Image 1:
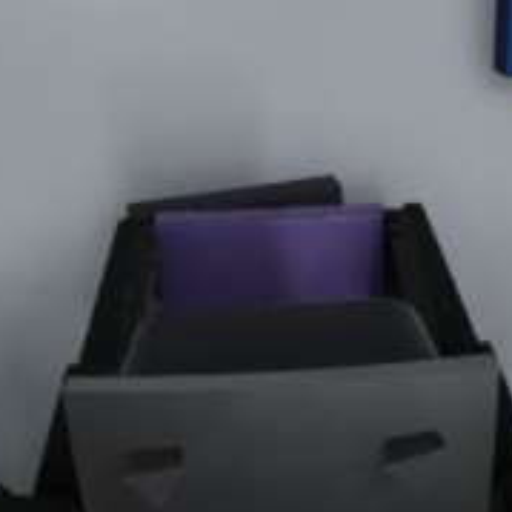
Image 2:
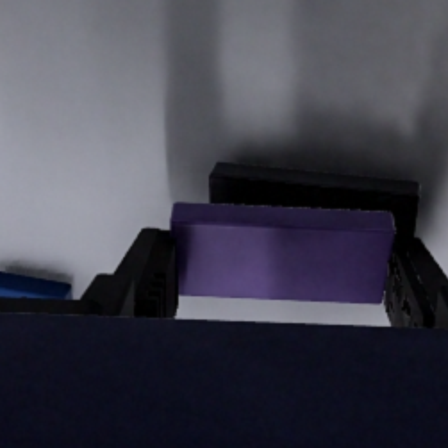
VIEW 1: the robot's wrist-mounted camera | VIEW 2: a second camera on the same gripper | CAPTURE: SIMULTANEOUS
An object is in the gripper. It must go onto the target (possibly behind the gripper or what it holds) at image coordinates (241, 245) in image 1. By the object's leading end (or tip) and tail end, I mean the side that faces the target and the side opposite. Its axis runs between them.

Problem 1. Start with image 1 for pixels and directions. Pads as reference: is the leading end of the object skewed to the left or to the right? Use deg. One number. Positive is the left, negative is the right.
0

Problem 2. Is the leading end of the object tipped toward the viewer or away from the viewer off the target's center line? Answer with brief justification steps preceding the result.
Leading end at [272, 255]
10 mm back along its center line: [274, 276]
If it were straight, that would be at [283, 280]
The difference has a component of 7.0 px toward the viewer
At about 4.75 px/mm, that's 7.0 / 4.75 = 1.5 mm
Its tail end leans asin(1.5 / 10) = 9° that way, so its leading end points away from the viewer
Final answer: Away

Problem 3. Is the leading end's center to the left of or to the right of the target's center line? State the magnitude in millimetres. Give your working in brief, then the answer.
Leading end at [272, 255], target at [241, 245]
Gap along the axis ≈ 7.0 mm
Pushed straight on, it lands at [265, 239]
Its miss has a component of 24.7 px to the right
Scale that way ≈ 5.01 px/mm
Offset = 24.7 / 5.01 = 4.9 mm
Final answer: Right, 4.9 mm

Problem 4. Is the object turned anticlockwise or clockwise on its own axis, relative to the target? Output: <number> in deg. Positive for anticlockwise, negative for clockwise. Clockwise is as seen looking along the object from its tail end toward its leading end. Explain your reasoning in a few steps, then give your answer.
Across its leading end, its midline runs from [161, 259] to [384, 249]
Matched to the target, that would run from [161, 264] to [384, 244]
So it's rolled about 3° clockwise
Final answer: -3

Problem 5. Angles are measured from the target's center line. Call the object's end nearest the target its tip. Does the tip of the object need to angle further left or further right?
Further left

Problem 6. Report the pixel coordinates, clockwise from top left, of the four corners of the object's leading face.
[156, 211], [384, 201], [383, 295], [165, 305]

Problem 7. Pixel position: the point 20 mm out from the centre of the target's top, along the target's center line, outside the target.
[259, 294]

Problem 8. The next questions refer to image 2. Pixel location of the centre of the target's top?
[309, 226]

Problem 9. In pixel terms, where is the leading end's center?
[280, 243]

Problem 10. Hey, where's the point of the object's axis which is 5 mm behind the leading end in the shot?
[280, 259]

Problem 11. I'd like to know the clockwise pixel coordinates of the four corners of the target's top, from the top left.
[206, 173], [421, 195], [410, 278], [209, 254]

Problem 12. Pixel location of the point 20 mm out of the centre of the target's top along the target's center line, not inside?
[294, 281]

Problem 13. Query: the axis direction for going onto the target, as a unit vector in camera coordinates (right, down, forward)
[0.19, -0.57, 0.80]

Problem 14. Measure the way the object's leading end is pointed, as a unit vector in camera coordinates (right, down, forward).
[0.02, -0.66, 0.75]

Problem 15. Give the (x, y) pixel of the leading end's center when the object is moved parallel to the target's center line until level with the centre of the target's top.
[285, 225]

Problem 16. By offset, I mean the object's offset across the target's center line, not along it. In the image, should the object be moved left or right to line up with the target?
Right

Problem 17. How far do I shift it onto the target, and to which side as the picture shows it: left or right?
4.8 mm to the right
